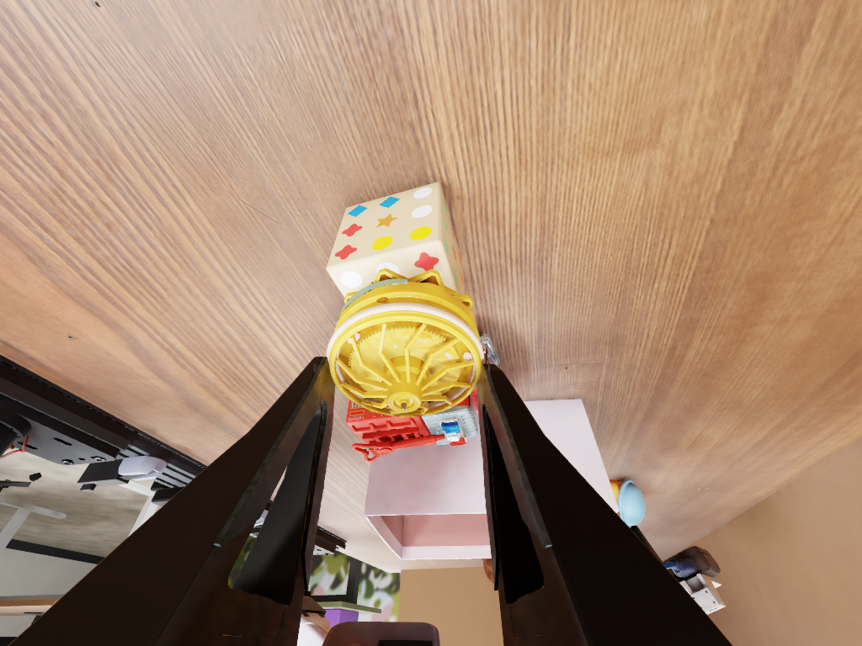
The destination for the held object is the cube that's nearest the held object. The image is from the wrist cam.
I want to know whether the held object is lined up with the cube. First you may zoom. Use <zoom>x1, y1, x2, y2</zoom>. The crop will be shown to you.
<zoom>220, 120, 590, 490</zoom>
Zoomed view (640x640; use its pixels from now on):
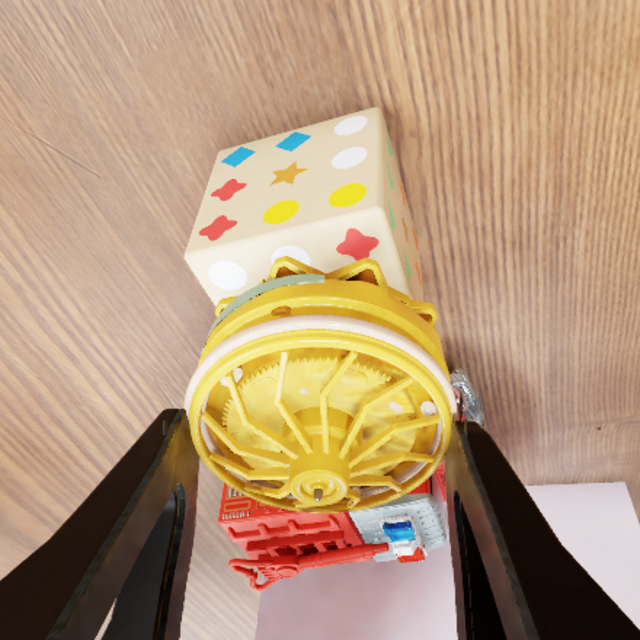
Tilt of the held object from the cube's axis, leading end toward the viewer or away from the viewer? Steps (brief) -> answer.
If it were straight, the held object would be seen about 47° from end-on
It's seen about 41° from end-on
Its tail end leans 47 - 41 = 6° toward the viewer, so its leading end points away from the viewer
Answer: away
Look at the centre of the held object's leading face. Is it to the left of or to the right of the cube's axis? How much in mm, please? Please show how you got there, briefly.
Leading end at (327, 350), cube at (315, 309)
Gap along the axis ≈ 24.1 mm
Pushed straight on, it lands at (331, 277)
Its miss has a component of 13.7 px to the right
Scale that way ≈ 4.02 px/mm
Offset = 13.7 / 4.02 = 3.4 mm
Answer: 3.4 mm right
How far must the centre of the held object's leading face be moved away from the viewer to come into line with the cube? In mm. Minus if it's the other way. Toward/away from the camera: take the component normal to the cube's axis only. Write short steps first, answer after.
Leading end at (327, 350), cube at (315, 309)
Gap along the axis ≈ 24.1 mm
Pushed straight on, it lands at (331, 277)
Its miss has a component of 33.2 px toward the viewer
Scale that way ≈ 2.99 px/mm
Offset = 33.2 / 2.99 = 11.1 mm
Answer: 11.1
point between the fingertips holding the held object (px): (322, 429)
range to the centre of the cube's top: 15.4 cm
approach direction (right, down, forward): [0.00, -0.73, 0.68]
